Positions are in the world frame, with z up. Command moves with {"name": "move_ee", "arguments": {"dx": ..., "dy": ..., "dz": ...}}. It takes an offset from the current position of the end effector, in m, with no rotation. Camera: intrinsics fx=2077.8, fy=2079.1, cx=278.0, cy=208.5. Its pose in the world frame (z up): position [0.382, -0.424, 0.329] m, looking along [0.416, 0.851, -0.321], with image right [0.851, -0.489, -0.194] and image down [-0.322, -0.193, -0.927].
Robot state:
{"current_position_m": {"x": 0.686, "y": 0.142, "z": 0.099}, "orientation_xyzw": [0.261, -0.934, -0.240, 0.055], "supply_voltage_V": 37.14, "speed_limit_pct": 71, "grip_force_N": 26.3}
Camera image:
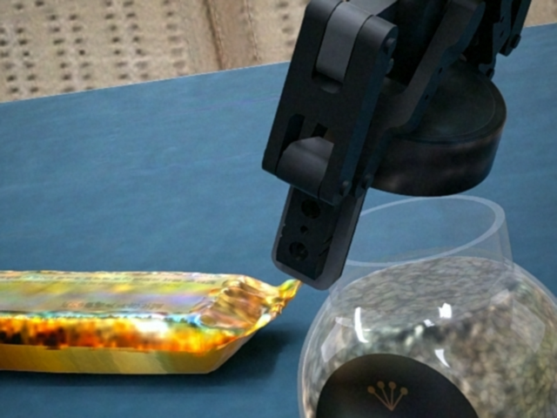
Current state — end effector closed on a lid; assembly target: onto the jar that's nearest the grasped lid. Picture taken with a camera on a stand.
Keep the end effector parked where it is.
{"name": "move_ee", "arguments": {"dx": 0.000, "dy": 0.000, "dz": 0.000}}

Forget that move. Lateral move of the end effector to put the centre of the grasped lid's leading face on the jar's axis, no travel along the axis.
{"name": "move_ee", "arguments": {"dx": 0.001, "dy": 0.000, "dz": 0.000}}
